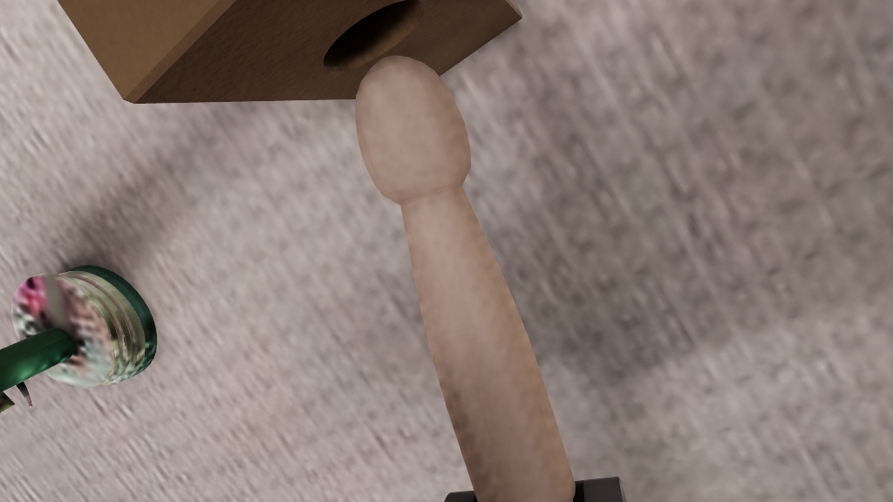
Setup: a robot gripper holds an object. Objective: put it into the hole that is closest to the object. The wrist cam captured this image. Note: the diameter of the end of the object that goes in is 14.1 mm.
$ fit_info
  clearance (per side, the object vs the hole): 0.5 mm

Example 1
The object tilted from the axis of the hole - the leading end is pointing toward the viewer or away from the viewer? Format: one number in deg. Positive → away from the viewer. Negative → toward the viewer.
0

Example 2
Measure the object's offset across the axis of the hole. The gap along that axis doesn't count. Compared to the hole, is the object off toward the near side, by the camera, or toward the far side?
Toward the near side, 2 mm.

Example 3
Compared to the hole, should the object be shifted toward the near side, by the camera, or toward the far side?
Toward the far side, 2 mm.

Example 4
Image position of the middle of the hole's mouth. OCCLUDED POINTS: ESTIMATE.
(374, 38)

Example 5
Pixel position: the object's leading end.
(387, 60)

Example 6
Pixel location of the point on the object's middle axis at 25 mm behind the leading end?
(446, 243)

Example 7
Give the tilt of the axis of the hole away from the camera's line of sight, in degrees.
72

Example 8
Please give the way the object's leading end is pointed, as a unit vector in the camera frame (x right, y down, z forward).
[-0.30, -0.94, -0.15]

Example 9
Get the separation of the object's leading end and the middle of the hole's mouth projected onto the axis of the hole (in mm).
4

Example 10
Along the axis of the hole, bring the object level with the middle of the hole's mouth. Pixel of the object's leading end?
(372, 33)
